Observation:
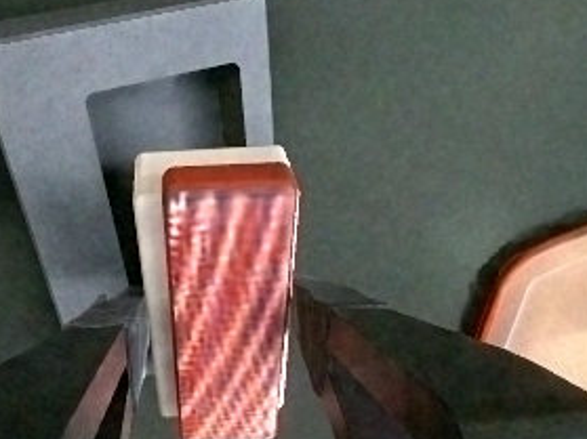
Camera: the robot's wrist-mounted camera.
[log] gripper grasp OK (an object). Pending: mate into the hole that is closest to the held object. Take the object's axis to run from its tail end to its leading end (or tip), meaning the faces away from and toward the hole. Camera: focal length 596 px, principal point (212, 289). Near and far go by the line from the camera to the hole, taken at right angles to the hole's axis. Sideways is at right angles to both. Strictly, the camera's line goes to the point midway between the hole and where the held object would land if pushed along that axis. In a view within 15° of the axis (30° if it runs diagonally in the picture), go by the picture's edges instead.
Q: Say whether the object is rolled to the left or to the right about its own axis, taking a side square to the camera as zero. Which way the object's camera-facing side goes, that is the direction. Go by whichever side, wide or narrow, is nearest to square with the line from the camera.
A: Right

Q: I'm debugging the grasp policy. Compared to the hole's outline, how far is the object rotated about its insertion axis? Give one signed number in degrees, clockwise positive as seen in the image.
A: 4°

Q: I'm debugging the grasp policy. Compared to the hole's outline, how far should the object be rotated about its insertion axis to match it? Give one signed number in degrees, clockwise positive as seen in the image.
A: -4°

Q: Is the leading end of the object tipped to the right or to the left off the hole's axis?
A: Right

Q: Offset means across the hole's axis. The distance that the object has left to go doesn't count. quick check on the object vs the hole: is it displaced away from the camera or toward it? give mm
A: away from the camera, 12 mm

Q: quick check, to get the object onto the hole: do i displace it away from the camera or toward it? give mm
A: toward the camera, 12 mm

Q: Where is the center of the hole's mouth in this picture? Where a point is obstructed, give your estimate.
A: (185, 217)

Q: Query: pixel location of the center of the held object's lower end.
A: (213, 268)

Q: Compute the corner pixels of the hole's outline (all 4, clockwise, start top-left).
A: (83, 94), (239, 61), (260, 307), (142, 343)

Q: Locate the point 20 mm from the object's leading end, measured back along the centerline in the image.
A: (219, 318)

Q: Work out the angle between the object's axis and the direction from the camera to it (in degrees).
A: 37

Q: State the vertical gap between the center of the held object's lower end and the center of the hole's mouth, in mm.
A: 8

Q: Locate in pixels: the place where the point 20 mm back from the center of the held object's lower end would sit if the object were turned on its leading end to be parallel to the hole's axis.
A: (241, 309)

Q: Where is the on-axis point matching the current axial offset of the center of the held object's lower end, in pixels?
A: (195, 231)

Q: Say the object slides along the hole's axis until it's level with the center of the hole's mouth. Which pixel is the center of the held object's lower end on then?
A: (203, 253)
